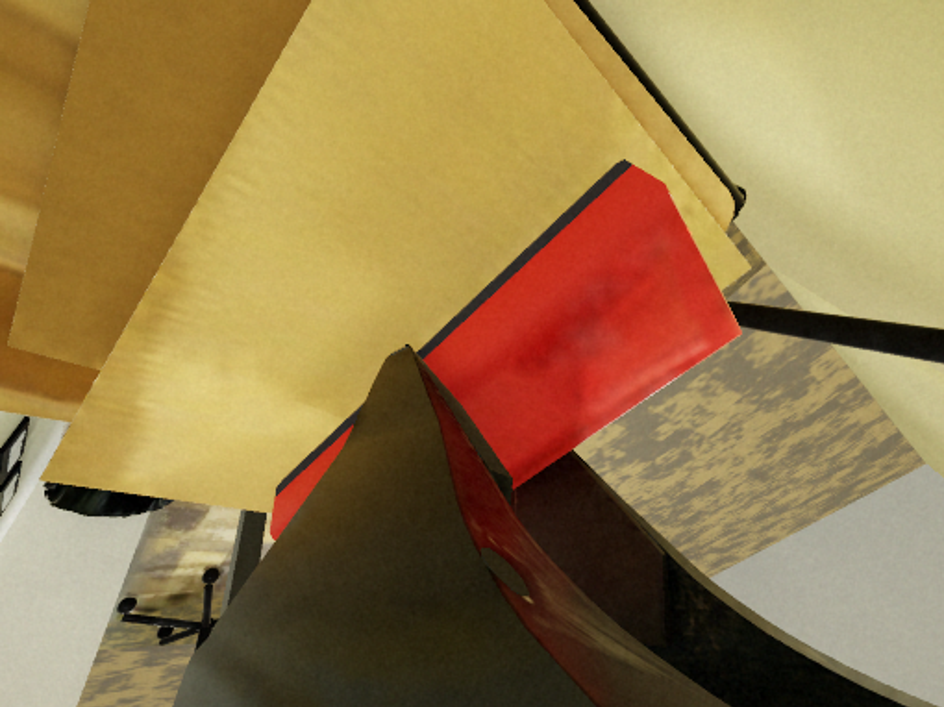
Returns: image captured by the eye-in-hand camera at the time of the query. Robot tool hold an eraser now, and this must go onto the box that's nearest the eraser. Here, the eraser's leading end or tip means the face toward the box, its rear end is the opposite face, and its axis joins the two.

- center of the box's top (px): (415, 368)
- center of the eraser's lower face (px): (475, 388)
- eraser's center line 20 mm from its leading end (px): (490, 436)
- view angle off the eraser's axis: 48 degrees
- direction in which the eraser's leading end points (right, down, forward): [-0.22, -0.66, 0.72]
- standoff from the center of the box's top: 27 mm
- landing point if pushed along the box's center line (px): (458, 338)

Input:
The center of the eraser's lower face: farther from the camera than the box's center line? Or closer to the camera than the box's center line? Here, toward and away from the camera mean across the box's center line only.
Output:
closer

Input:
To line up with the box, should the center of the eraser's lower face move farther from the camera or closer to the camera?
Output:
farther

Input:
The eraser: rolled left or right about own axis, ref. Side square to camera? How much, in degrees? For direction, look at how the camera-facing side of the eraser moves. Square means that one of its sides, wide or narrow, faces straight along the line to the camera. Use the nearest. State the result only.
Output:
left, 32 degrees

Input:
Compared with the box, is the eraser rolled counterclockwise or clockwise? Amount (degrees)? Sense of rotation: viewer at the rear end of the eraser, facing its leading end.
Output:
clockwise, 1 degree
